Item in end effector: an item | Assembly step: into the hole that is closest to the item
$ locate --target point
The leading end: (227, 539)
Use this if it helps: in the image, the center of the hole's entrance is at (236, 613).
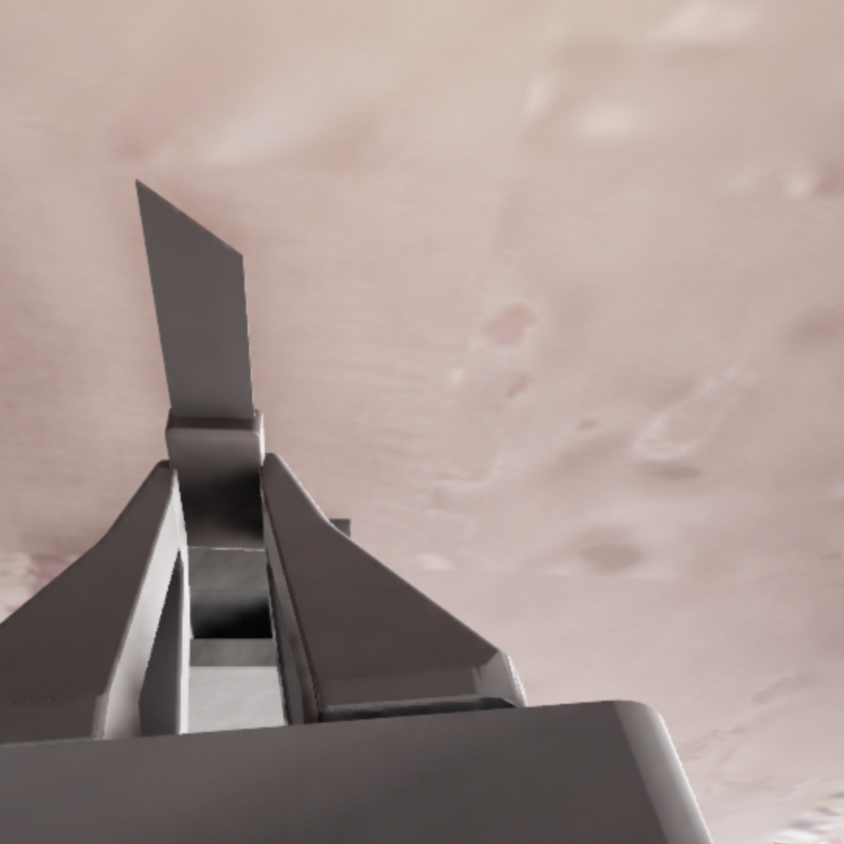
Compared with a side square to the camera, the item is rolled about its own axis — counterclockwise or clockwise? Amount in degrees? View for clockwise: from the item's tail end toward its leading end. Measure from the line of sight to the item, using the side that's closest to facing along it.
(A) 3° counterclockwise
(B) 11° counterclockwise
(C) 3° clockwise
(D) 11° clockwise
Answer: D
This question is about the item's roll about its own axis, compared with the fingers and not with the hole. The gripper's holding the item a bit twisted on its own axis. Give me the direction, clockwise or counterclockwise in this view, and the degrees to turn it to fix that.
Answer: Counterclockwise, 8°
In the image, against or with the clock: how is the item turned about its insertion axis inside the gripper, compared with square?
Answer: with the clock
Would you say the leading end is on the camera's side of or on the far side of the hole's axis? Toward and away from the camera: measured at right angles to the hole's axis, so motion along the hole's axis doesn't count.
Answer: far side
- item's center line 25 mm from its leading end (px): (215, 440)
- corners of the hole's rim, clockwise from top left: (184, 589), (291, 589), (290, 638), (180, 638)
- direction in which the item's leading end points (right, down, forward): [0.02, 0.60, 0.80]
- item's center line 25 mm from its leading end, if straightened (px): (215, 440)
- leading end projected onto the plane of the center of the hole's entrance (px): (233, 598)
